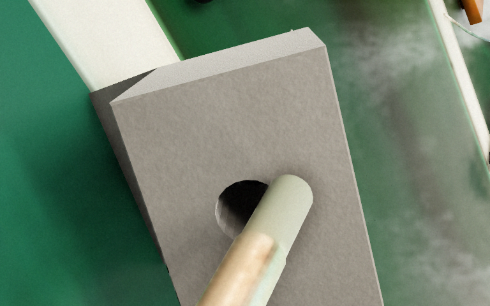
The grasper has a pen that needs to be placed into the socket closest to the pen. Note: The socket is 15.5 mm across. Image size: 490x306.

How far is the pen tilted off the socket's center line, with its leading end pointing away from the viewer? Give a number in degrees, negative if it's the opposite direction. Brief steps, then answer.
Leading end at (293,189)
20 mm back along its center line: (255,259)
If it were straight, that would be at (298,230)
The difference has a component of 36.4 px away from the viewer
At about 4.96 px/mm, that's 36.4 / 4.96 = 7.3 mm
Its back end leans asin(7.3 / 20) = 21° that way, so its leading end points toward the viewer
Answer: -21

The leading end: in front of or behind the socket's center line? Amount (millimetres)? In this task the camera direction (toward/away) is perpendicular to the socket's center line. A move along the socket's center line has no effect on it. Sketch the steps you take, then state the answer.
Leading end at (293,189), socket at (249,212)
Gap along the axis ≈ 4.5 mm
Pushed straight in, it lands at (292,182)
Its miss has a component of 30.1 px toward the viewer
Scale that way ≈ 4.17 px/mm
Offset = 30.1 / 4.17 = 7.2 mm
Answer: in front, 7.2 mm

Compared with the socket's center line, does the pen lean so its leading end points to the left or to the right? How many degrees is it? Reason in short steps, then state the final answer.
Leading end at (293,189)
20 mm back along its center line: (255,259)
If it were straight, that would be at (298,230)
The difference has a component of 42.0 px to the left
At about 5.51 px/mm, that's 42.0 / 5.51 = 7.6 mm
Its back end leans asin(7.6 / 20) = 22° that way, so its leading end points to the right
Answer: right, 22 degrees

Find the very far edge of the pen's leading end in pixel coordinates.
(296,206)

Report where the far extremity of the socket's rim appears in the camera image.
(250,243)

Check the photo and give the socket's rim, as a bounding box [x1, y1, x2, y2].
[215, 179, 284, 243]
